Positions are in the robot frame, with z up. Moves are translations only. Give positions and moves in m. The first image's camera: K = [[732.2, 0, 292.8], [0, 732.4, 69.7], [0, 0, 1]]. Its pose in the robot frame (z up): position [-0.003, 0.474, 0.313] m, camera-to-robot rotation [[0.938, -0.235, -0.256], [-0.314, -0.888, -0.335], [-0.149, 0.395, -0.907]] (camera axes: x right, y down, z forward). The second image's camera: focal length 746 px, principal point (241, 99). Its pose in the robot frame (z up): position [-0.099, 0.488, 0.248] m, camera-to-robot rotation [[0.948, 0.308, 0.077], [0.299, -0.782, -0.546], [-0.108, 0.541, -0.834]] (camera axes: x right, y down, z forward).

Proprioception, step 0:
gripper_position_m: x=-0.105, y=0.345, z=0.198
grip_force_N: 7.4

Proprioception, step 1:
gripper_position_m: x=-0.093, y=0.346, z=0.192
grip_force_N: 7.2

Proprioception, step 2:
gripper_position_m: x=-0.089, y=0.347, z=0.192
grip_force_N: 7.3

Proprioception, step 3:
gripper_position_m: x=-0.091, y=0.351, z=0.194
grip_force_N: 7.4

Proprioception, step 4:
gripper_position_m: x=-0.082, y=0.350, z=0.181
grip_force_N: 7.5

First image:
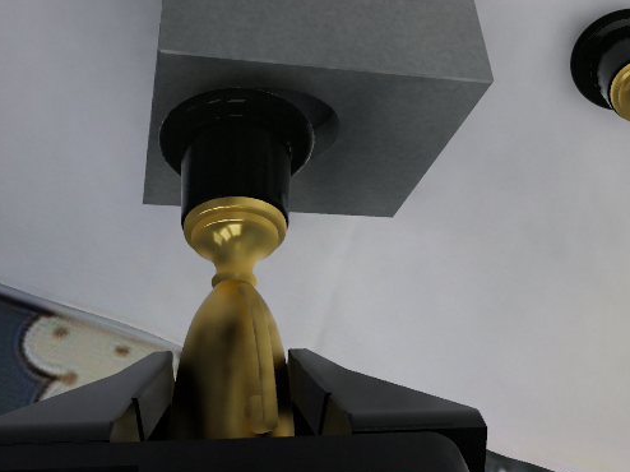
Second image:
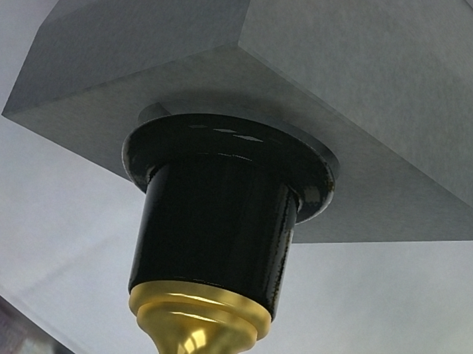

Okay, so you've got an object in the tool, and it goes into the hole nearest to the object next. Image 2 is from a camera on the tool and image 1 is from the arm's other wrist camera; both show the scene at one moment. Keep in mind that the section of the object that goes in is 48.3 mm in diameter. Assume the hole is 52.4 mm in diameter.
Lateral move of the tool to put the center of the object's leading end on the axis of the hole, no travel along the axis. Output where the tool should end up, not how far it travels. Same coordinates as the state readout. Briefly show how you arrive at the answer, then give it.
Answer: Now at x=-0.082, y=0.350, z=0.181
Move by x=0.002, y=-0.014, z=-0.009
x: -0.082 + 0.002 = -0.080
y: 0.350 - 0.014 = 0.336
z: 0.181 - 0.009 = 0.172
Answer: x=-0.080, y=0.336, z=0.172
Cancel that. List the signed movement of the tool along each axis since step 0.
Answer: x=0.023, y=0.005, z=-0.017
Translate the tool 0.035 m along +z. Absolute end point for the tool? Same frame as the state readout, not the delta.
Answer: x=-0.082, y=0.350, z=0.216
